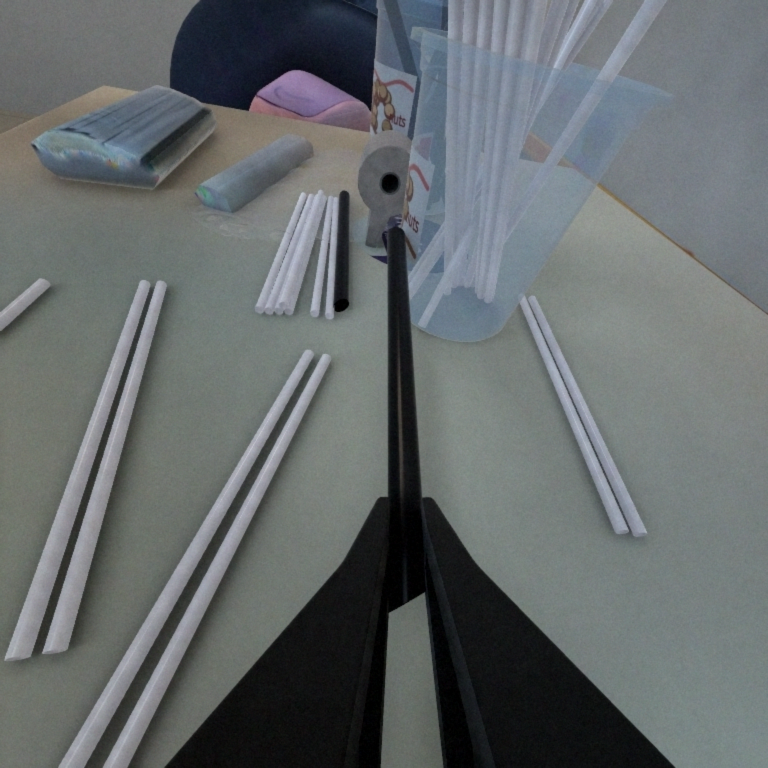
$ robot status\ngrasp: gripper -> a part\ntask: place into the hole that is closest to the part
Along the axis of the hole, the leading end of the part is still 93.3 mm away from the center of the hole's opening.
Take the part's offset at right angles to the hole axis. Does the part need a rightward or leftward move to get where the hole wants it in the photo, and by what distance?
Leftward, 3.4 mm
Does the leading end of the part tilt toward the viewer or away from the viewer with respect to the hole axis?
toward
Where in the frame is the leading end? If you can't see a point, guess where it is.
(396, 235)
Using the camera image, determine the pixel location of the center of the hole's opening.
(390, 183)
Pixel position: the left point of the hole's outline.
(381, 184)
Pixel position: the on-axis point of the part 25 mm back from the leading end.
(396, 256)
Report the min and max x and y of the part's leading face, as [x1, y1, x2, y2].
[387, 227, 405, 244]
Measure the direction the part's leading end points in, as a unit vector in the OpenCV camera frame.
[0.01, -0.77, 0.64]
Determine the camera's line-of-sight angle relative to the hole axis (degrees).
18
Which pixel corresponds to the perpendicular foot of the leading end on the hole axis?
(391, 236)
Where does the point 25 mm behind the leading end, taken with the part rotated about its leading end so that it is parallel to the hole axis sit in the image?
(397, 255)
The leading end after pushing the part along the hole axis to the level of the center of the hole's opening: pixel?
(394, 183)
